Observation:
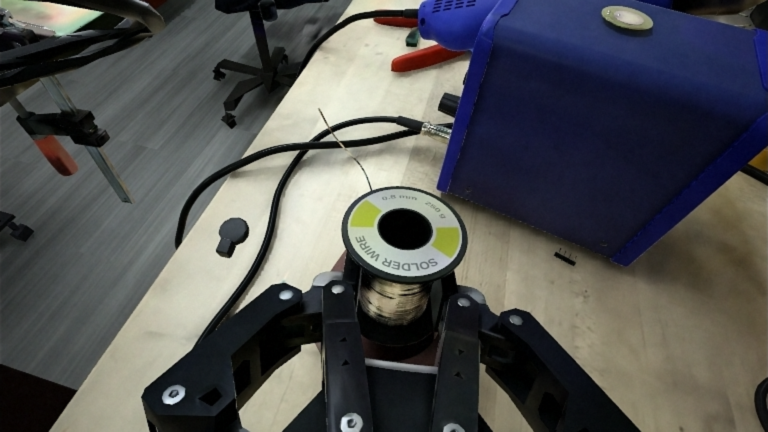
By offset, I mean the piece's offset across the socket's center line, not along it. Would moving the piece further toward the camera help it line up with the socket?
Yes
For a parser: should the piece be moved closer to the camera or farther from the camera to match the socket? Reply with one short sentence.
It should be moved closer to the camera.
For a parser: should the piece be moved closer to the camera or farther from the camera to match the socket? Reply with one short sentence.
It should be moved closer to the camera.
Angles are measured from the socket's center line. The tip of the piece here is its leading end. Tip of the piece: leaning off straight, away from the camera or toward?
Toward
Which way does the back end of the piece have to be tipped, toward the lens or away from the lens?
Toward the lens
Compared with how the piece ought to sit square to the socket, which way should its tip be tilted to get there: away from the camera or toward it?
Away from the camera
